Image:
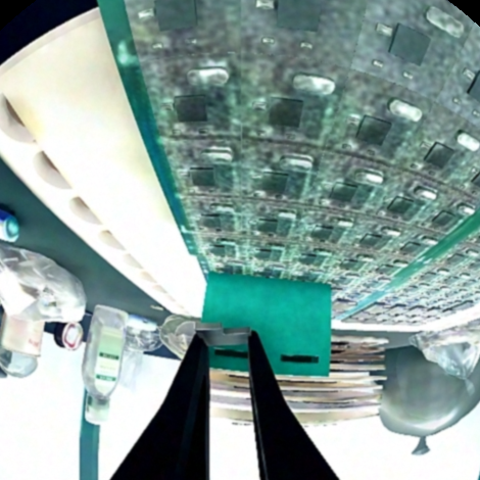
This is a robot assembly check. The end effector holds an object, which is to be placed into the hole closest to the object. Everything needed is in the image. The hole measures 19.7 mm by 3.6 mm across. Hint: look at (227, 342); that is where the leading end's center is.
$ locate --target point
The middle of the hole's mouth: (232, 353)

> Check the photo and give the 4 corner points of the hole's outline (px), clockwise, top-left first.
(212, 347), (252, 351), (252, 358), (212, 354)
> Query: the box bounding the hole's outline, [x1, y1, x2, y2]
[212, 347, 252, 358]
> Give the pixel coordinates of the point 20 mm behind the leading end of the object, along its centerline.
(222, 325)
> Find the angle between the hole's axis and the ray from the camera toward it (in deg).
3 degrees
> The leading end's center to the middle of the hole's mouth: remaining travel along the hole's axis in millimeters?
Can't tell exactly from nearly end-on: roughly 12 to 25 mm. A side view would help.
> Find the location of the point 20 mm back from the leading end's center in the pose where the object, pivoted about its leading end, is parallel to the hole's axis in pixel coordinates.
(224, 336)
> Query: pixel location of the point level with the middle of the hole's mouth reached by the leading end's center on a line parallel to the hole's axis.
(229, 346)
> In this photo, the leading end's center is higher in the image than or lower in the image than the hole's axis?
higher
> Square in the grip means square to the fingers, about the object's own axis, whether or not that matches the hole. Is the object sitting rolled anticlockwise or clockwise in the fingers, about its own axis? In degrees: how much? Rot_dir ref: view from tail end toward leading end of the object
anticlockwise, 1 degree
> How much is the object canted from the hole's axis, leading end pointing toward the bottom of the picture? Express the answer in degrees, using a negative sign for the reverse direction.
11
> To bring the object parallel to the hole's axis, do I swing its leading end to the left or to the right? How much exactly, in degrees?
left, 2 degrees
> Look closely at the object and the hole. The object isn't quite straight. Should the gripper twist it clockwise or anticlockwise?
clockwise
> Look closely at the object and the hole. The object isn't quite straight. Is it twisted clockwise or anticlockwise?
anticlockwise
